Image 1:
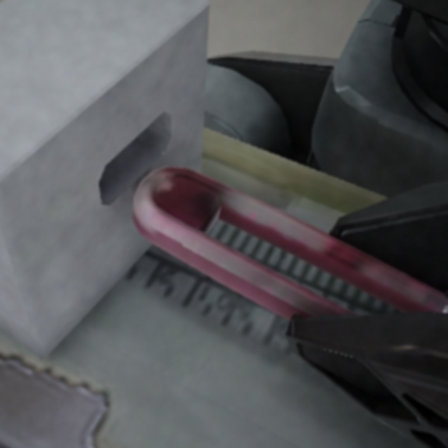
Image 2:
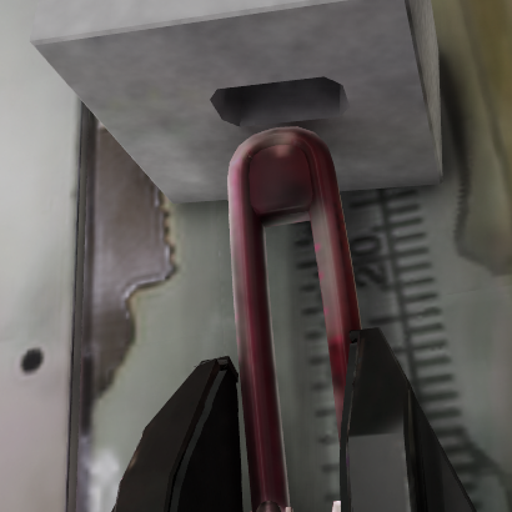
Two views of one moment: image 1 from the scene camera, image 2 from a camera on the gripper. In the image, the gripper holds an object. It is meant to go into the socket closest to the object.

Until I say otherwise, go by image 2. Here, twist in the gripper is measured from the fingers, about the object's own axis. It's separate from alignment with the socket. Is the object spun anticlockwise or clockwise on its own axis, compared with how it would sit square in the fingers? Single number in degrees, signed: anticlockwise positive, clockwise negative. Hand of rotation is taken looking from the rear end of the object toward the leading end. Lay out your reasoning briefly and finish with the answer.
Across its leading end, its midline runs from (247, 138) to (309, 128)
Square in the fingers, that would run from (248, 139) to (308, 126)
So it's rolled about 6° clockwise
Answer: -6
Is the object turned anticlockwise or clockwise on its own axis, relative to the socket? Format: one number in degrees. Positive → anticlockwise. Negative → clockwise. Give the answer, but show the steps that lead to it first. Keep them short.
Across its leading end, its midline runs from (247, 138) to (309, 128)
Matched to the socket, that would run from (248, 139) to (308, 126)
So it's rolled about 5° clockwise
Answer: -5
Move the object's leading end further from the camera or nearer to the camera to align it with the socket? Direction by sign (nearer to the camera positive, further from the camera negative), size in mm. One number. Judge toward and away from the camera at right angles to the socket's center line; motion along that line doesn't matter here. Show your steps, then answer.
Image 2: leading end at (278, 133), socket at (279, 103)
Image 1: leading end at (141, 188), socket at (136, 158)
Let g be the gap along the axis, d the offset away from image 2's camera, and s the offset to the right in image 2
s ≈ 0.1 mm
In image 2 it looks 5.3 mm out along the axis: 0.84 g + 0.54 d = 5.3
In image 1 it looks 4.9 mm across the axis (down is positive): 0.78 d - 0.62 s = 4.9
Solving: g = 2.2 mm, d = 6.4 mm
Answer: 6.4
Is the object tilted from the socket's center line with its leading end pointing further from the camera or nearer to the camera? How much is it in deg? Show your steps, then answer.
If it were straight, the object would be seen about 59° from end-on
It's seen about 63° from end-on
Its rear end leans 63 - 59 = 4° further from the camera, so its leading end points nearer to the camera
Answer: Nearer, 4°
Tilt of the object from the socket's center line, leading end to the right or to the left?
Left
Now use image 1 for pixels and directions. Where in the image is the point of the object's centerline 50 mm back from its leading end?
(365, 305)
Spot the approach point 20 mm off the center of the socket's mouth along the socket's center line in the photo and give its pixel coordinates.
(217, 204)
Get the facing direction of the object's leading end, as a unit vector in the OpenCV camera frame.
[-0.85, -0.44, 0.28]
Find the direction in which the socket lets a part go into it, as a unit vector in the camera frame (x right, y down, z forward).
[-0.78, -0.46, 0.42]
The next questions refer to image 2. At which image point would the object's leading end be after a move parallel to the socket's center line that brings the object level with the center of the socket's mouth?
(278, 122)
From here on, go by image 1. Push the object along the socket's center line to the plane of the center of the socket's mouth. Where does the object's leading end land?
(132, 183)
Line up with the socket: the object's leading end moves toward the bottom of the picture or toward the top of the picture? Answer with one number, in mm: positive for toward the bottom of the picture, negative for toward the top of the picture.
-4.8
